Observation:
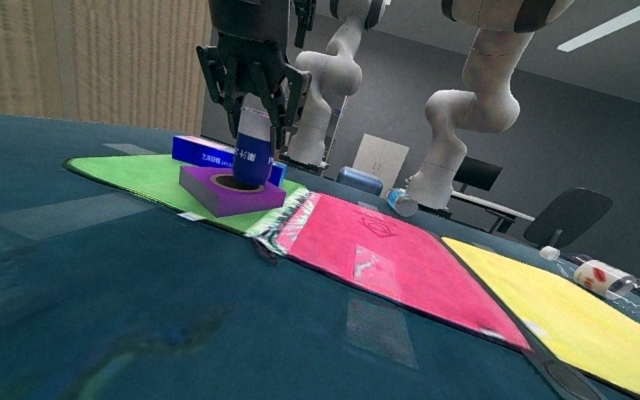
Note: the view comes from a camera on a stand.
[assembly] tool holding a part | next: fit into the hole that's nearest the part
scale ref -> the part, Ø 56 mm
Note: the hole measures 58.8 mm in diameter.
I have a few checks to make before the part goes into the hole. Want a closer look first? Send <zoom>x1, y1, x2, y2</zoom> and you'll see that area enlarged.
<zoom>180, 70, 300, 190</zoom>
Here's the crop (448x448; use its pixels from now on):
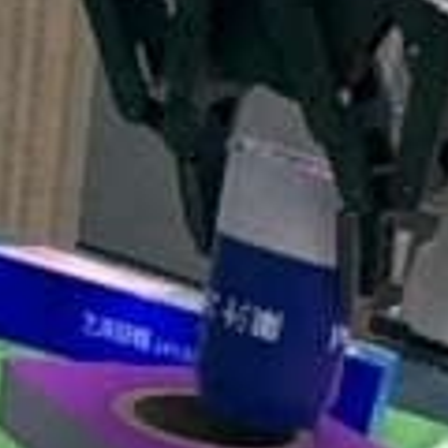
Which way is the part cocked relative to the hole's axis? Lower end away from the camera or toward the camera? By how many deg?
0°
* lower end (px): [261, 409]
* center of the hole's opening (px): [218, 420]
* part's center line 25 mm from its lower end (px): [272, 351]
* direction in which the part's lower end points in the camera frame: [-0.29, 0.91, 0.29]
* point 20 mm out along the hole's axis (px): [227, 370]
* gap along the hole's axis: 2.3 mm
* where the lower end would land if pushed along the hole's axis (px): [260, 414]
